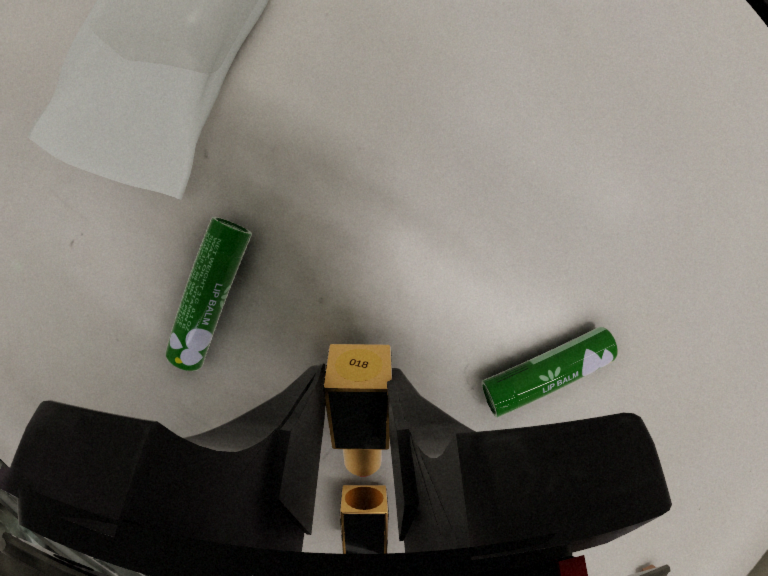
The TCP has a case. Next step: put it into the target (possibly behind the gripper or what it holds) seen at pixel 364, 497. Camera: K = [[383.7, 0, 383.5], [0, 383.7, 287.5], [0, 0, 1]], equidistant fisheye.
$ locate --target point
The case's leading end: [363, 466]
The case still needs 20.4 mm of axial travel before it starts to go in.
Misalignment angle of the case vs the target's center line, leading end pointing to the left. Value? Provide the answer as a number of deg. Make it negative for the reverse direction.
-1
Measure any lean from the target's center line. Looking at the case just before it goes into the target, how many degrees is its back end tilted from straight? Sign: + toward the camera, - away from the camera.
+25°
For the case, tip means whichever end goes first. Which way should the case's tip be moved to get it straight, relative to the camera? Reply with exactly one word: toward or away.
toward
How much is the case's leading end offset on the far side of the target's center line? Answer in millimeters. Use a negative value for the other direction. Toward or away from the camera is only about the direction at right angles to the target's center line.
-0.7
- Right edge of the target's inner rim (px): [383, 497]
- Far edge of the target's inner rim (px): [363, 486]
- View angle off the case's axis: 31°
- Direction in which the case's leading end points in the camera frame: [-0.02, 0.85, 0.53]
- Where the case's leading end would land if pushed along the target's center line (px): [363, 498]
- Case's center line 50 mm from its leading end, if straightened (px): [362, 369]
